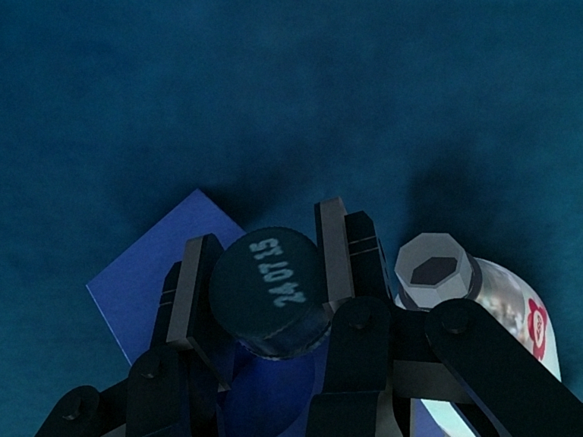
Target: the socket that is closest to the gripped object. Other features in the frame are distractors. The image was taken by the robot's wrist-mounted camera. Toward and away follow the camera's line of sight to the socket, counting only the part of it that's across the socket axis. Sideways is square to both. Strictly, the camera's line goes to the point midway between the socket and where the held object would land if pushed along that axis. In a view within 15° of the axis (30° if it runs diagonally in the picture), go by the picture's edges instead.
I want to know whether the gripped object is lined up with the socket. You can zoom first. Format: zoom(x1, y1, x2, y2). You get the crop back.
zoom(120, 117, 440, 437)
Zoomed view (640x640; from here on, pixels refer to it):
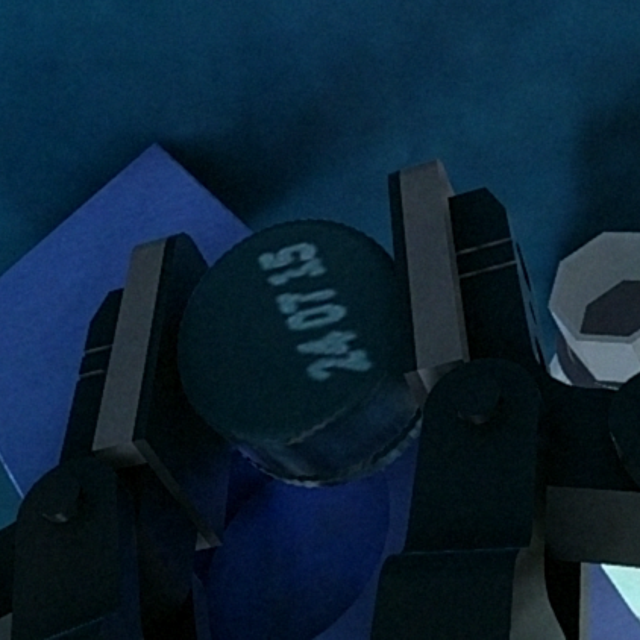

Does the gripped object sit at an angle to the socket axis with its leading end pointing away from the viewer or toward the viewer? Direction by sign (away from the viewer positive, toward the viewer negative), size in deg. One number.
+14.6

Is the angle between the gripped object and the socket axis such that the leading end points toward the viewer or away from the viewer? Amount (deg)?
14.6° away

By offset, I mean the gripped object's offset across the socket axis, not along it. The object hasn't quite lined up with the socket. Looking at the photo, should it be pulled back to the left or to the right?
It should be pulled back to the left.

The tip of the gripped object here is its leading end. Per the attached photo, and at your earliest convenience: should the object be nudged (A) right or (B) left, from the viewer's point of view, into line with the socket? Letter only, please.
B

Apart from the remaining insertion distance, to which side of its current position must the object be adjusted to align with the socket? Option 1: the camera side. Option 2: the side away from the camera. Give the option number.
1

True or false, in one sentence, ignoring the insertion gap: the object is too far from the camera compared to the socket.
True, it is too far from the camera.

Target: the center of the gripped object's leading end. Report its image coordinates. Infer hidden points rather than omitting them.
[332, 373]

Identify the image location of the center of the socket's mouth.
[275, 533]

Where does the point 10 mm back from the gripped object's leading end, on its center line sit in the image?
[307, 345]

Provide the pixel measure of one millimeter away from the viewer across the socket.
5.8

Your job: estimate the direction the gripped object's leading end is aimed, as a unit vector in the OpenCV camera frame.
[0.30, 0.47, 0.83]

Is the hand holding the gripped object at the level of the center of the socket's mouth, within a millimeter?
no

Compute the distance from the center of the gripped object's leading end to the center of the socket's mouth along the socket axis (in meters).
0.0131

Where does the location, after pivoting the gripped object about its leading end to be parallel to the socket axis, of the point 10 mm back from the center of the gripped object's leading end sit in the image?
[298, 332]

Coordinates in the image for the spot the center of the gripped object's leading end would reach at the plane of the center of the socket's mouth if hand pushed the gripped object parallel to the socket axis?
[372, 421]

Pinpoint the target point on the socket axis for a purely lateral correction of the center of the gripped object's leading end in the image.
[228, 490]
